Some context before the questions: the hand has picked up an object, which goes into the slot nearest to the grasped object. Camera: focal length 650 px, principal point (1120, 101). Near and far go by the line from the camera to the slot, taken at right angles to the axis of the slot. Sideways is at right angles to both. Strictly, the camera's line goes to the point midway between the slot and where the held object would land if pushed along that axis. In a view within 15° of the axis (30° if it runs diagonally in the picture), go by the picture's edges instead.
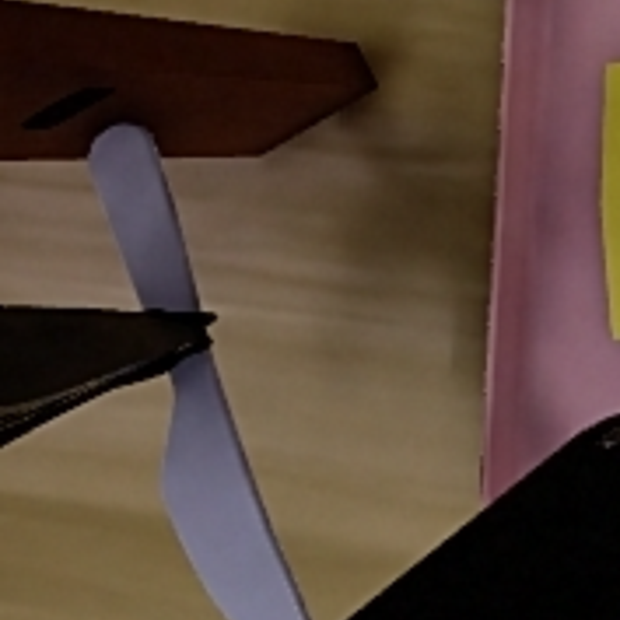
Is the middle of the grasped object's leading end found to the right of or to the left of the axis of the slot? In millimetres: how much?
Right, 5.7 mm

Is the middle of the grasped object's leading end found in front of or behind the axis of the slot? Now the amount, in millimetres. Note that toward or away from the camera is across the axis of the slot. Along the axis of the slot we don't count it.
Behind, 13.2 mm

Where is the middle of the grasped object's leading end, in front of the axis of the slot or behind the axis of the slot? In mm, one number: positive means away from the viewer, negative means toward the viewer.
13.2

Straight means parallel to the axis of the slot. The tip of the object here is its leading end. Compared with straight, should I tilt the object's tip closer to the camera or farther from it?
Closer to the camera.

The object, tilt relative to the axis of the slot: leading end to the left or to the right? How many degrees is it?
Right, 5 degrees

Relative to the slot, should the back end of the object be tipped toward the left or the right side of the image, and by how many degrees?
Toward the right side, 5 degrees

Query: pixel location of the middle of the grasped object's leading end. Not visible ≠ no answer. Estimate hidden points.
(112, 128)

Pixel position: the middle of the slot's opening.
(66, 108)

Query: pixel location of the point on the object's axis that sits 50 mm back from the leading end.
(155, 270)

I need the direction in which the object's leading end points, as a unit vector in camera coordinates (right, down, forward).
[-0.52, -0.83, 0.17]

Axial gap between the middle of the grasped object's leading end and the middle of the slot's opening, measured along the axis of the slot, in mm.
2.3 mm

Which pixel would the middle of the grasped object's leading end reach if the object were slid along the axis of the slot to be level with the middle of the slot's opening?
(109, 122)

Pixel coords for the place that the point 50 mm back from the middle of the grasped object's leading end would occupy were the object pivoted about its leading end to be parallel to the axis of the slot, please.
(180, 269)

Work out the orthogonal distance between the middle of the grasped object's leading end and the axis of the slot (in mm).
14.4 mm
